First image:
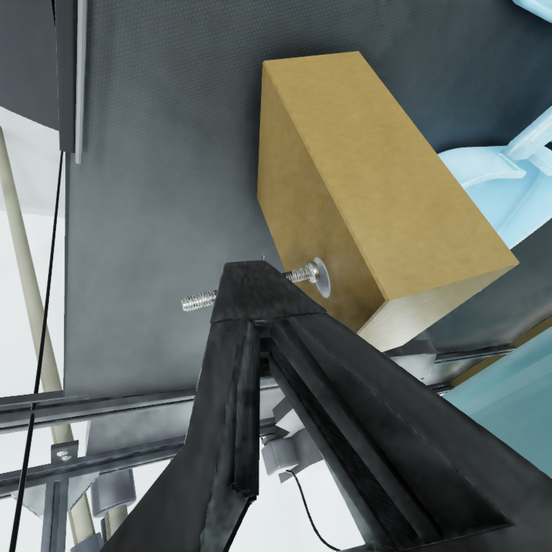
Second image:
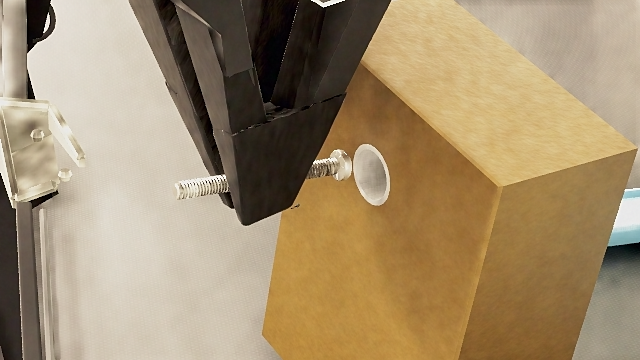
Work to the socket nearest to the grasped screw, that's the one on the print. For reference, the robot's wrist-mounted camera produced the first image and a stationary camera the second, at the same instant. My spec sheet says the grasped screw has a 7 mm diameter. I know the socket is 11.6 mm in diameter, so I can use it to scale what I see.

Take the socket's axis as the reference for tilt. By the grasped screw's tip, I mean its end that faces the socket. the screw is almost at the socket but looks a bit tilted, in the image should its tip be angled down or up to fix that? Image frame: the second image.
its tip should be angled up.

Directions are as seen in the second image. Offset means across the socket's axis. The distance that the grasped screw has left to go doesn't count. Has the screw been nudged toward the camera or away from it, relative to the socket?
Away from it

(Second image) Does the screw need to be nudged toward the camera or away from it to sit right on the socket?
Toward it
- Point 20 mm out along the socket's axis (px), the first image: [264, 292]
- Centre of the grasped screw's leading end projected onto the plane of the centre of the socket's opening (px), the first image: [324, 268]
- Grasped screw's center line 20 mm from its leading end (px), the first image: [258, 285]
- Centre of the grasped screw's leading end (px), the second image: [347, 164]

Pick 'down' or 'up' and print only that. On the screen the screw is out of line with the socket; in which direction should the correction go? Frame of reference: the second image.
down

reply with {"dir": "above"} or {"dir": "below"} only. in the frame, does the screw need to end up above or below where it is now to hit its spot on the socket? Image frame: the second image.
{"dir": "below"}
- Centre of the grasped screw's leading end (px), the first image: [317, 270]
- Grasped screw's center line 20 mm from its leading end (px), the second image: [268, 176]

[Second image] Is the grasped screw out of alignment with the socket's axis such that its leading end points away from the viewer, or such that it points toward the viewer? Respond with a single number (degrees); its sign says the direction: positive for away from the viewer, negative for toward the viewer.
-1.7
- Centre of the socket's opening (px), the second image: [371, 174]
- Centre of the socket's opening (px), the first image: [321, 277]
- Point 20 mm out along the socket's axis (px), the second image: [295, 194]
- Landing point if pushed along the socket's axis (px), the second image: [356, 161]
